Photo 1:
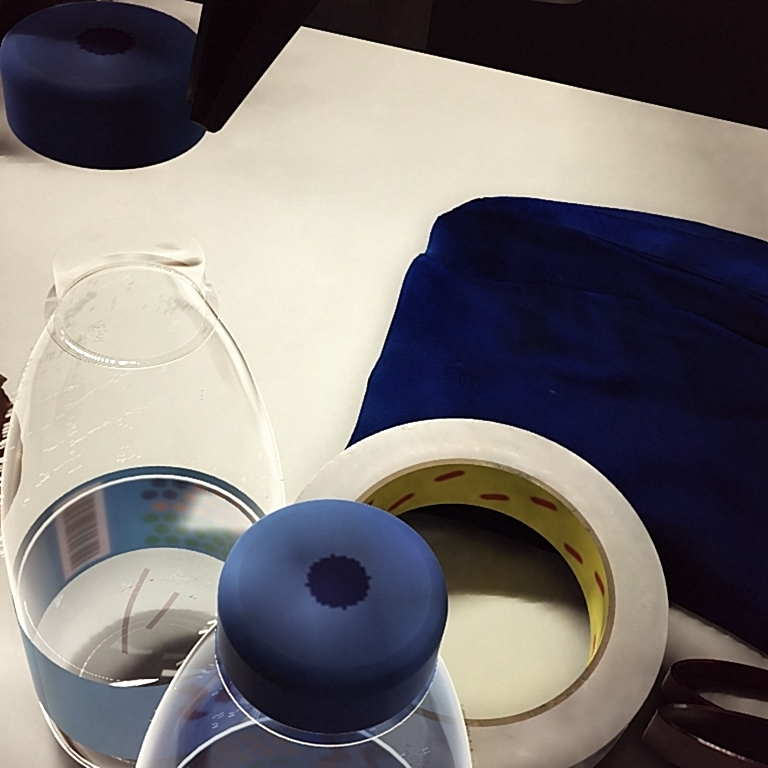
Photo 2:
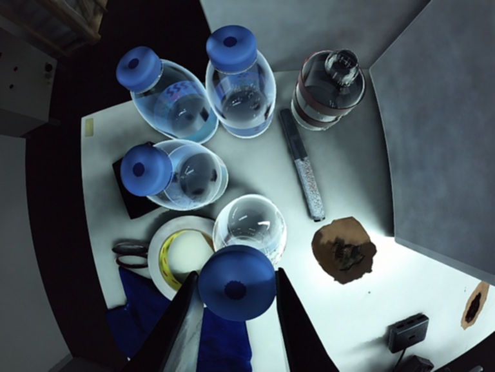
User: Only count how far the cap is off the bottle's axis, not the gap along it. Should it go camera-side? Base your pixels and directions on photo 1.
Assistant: No.

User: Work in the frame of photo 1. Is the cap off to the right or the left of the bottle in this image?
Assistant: The left

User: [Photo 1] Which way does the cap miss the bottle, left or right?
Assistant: left

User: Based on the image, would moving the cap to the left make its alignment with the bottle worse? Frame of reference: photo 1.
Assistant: Yes
